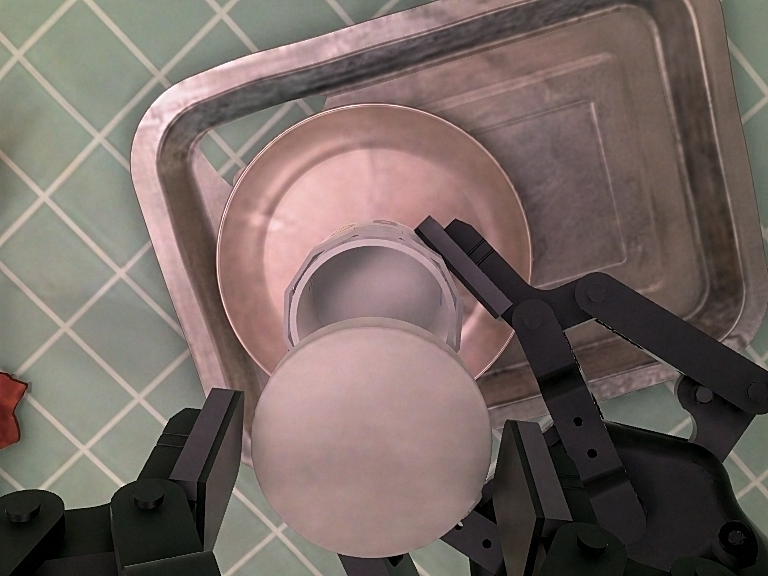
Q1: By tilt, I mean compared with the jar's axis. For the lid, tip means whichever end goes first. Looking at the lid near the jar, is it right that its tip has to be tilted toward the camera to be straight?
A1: Yes
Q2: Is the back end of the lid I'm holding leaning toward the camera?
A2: Yes.
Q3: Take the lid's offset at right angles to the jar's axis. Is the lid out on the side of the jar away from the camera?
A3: Yes
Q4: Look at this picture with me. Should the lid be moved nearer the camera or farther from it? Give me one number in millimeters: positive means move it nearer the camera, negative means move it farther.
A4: +18.1 mm
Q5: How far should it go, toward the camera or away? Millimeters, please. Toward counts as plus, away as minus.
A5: +18.1 mm
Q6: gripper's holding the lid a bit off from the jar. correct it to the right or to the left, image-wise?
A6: to the left
